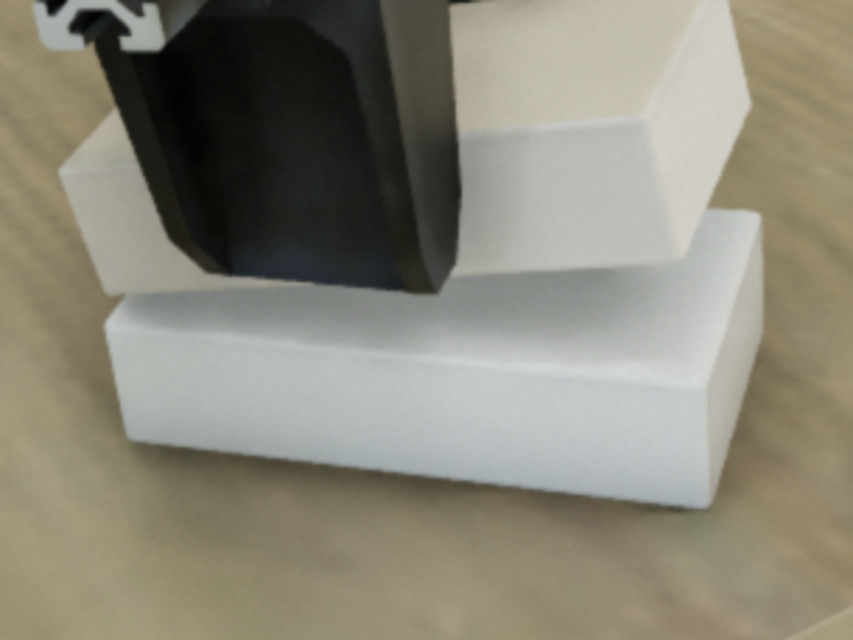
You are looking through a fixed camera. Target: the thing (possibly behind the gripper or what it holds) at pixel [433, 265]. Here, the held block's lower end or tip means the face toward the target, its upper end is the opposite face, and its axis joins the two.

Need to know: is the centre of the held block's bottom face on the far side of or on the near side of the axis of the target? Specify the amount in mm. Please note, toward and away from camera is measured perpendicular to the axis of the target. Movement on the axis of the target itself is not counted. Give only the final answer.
0.4 mm to the far side

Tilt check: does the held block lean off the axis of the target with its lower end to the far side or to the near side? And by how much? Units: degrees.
4° to the near side

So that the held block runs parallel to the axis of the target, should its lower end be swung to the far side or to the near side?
Far side

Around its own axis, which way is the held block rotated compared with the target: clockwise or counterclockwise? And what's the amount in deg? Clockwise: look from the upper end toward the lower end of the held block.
3° clockwise

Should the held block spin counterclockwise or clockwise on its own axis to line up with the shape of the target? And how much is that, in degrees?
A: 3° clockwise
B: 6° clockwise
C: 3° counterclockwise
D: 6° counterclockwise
C

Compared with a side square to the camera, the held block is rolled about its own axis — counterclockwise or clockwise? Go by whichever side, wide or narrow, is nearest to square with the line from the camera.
Clockwise

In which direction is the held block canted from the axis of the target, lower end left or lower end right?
Right

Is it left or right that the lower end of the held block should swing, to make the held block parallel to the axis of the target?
Left
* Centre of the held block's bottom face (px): (422, 204)
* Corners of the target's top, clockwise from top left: (210, 170), (764, 207), (711, 384), (99, 324)
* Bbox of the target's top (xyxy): [99, 170, 764, 384]
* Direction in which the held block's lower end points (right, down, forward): [0.30, 0.86, 0.41]
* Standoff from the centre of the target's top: 7.0 mm
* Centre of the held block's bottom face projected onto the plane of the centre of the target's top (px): (429, 263)
